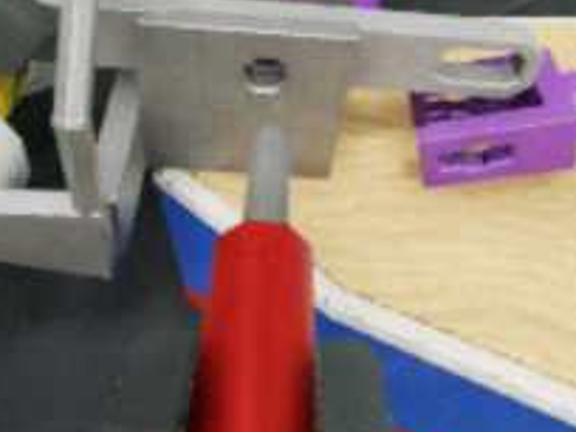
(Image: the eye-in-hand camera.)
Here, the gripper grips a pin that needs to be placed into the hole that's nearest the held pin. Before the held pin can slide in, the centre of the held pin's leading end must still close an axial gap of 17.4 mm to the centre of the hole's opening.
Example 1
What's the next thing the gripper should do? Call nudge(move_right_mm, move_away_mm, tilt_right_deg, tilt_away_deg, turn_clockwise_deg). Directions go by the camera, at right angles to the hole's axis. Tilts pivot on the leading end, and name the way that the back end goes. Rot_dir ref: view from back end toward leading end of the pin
nudge(-1.9, 0.2, 1, 12, 0)
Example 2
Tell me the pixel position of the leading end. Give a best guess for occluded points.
(271, 132)
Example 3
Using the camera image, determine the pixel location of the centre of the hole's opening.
(265, 75)
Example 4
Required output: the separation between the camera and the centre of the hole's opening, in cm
14.7 cm
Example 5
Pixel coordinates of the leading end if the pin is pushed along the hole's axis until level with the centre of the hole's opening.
(274, 75)
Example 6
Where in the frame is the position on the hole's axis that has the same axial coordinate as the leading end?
(262, 133)
